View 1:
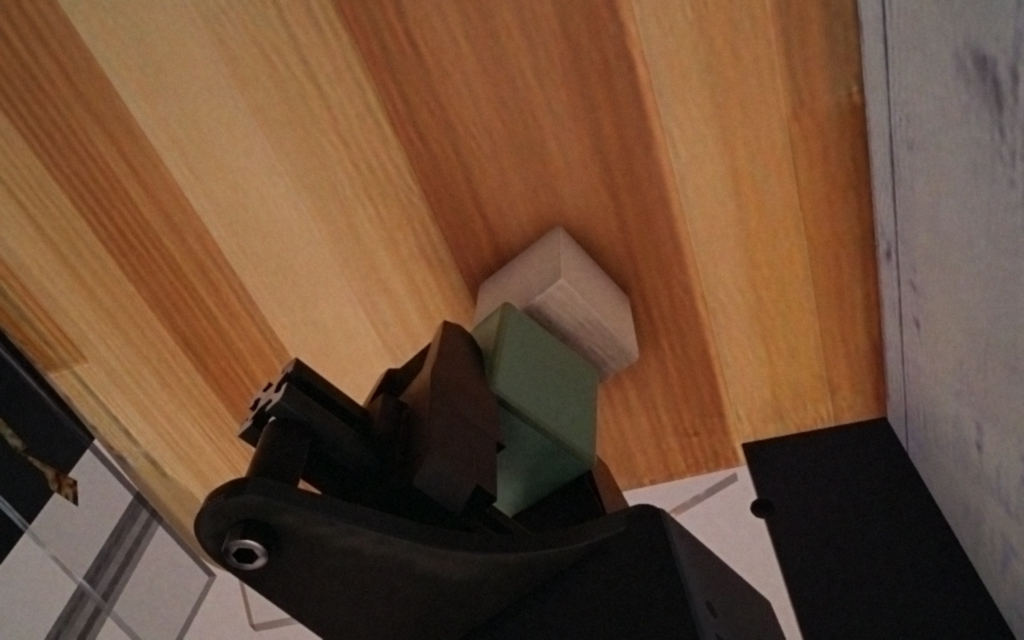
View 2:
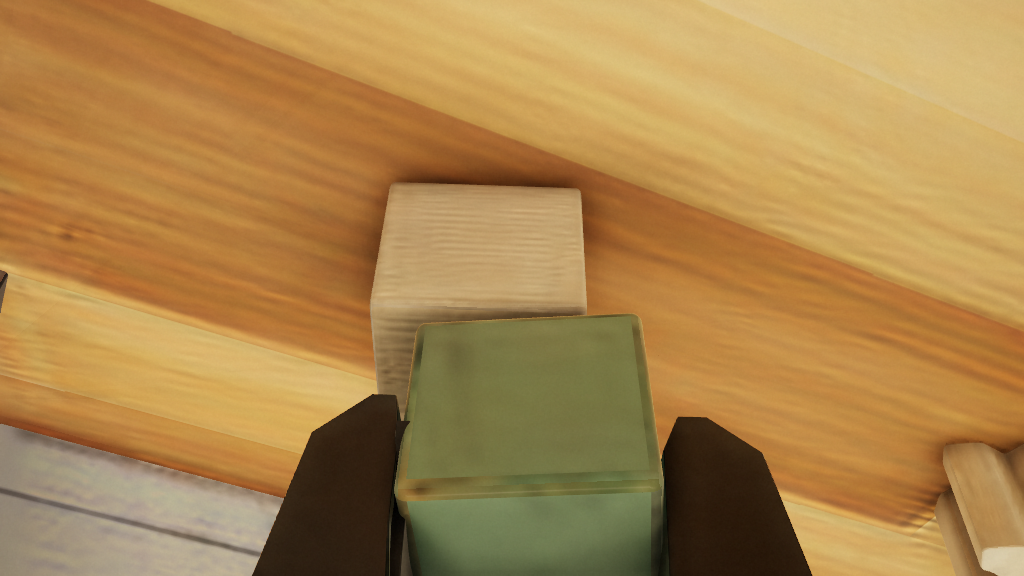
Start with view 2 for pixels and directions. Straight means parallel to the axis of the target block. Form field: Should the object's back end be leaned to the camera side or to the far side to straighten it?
The back end should be leaned 6° to the far side.

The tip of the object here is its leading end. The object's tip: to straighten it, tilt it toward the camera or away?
Toward, by 6°.

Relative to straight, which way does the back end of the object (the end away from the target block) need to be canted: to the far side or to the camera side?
Far side

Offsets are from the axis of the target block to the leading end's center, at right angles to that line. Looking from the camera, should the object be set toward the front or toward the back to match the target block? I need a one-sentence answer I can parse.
It should be set toward the back.

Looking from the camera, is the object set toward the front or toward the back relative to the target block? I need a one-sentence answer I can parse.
It is set toward the front.

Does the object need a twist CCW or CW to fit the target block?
It needs a 6° twist CW.

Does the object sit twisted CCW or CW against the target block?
It sits twisted 6° CCW.

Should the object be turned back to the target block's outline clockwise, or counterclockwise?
clockwise

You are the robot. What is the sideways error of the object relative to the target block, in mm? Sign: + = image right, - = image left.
+8 mm

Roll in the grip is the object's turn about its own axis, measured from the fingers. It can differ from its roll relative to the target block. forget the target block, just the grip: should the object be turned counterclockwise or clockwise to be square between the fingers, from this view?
clockwise

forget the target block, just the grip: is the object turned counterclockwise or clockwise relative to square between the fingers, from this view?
counterclockwise

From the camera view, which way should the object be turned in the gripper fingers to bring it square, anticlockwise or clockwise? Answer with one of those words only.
clockwise
